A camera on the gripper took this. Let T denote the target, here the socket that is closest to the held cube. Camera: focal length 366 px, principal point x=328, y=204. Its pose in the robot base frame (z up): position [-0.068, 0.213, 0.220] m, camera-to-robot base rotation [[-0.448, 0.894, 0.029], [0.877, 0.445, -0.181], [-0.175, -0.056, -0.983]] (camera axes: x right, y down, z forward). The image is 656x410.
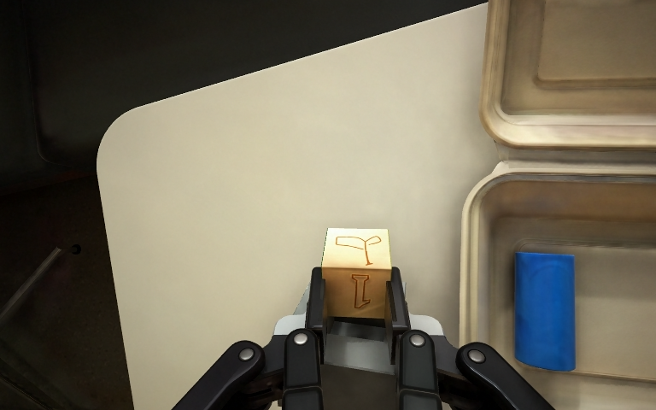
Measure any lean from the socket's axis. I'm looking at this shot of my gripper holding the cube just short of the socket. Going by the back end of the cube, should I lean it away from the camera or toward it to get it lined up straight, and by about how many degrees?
Away from the camera, 8°
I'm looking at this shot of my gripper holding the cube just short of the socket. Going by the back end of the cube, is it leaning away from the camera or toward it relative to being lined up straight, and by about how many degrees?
Toward the camera, 8°
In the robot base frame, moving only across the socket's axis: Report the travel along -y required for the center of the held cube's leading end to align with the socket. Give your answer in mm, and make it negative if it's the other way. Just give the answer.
0
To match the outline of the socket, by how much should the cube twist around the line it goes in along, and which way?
Clockwise, 8°.
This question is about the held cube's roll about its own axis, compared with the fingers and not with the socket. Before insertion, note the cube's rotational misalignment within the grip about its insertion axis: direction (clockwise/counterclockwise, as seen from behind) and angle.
Clockwise, 3°
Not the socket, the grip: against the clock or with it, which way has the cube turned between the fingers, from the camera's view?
with
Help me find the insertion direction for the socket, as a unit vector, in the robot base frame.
[0.83, 0.37, -0.42]
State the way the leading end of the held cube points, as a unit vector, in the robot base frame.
[0.77, 0.33, -0.55]
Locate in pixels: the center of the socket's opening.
x=356, y=316
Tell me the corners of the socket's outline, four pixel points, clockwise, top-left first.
x=333, y=294, x=389, y=301, x=383, y=341, x=319, y=332
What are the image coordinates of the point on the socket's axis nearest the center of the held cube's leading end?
x=356, y=294
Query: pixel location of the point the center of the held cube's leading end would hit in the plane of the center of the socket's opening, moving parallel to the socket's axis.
x=356, y=316
